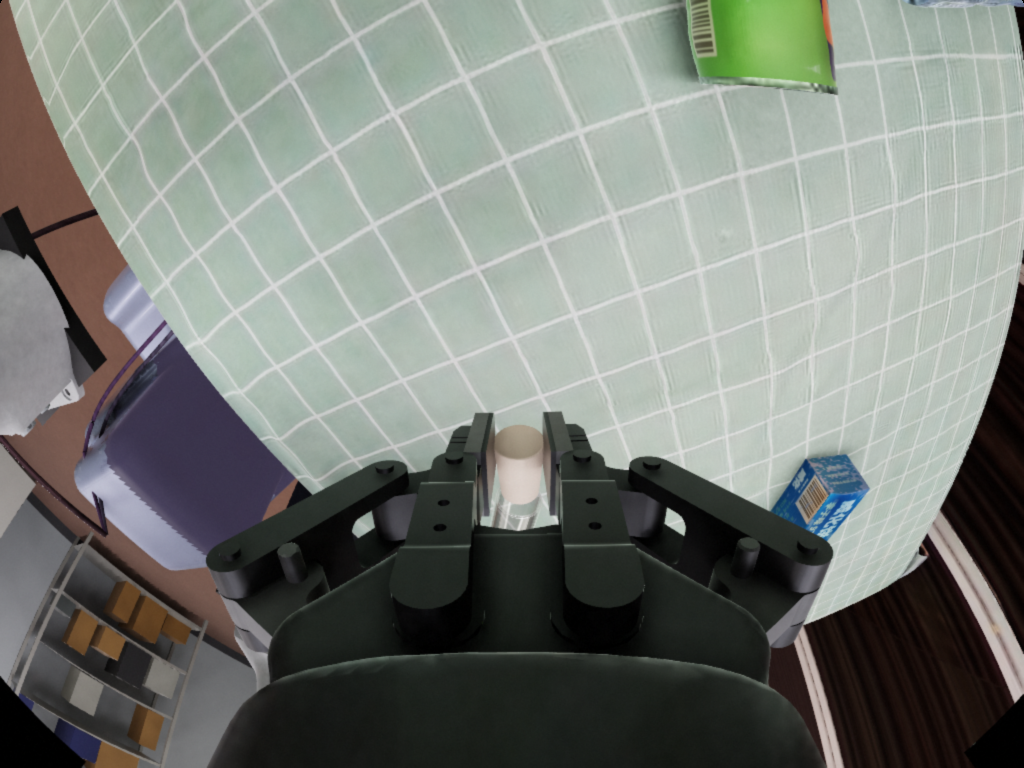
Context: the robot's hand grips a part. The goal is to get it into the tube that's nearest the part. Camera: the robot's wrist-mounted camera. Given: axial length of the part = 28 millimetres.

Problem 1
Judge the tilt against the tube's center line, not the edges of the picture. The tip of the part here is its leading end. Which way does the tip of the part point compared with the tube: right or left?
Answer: Right

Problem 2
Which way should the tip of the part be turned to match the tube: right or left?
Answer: Left

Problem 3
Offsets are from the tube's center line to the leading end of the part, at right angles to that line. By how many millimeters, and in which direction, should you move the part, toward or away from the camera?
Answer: 1.5 mm toward the camera

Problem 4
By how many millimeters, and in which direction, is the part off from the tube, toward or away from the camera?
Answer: 1.5 mm away from the camera

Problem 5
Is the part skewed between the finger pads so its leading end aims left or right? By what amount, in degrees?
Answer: 0°

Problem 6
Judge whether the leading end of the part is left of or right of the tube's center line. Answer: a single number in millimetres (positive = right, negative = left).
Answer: -0.5
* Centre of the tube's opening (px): (519, 498)
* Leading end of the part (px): (520, 490)
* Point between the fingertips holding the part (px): (519, 444)
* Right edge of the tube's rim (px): (539, 503)
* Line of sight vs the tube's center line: 39°
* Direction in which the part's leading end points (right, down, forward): [0.03, 0.81, 0.59]
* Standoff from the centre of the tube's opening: 3.0 mm
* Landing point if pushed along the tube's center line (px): (519, 494)
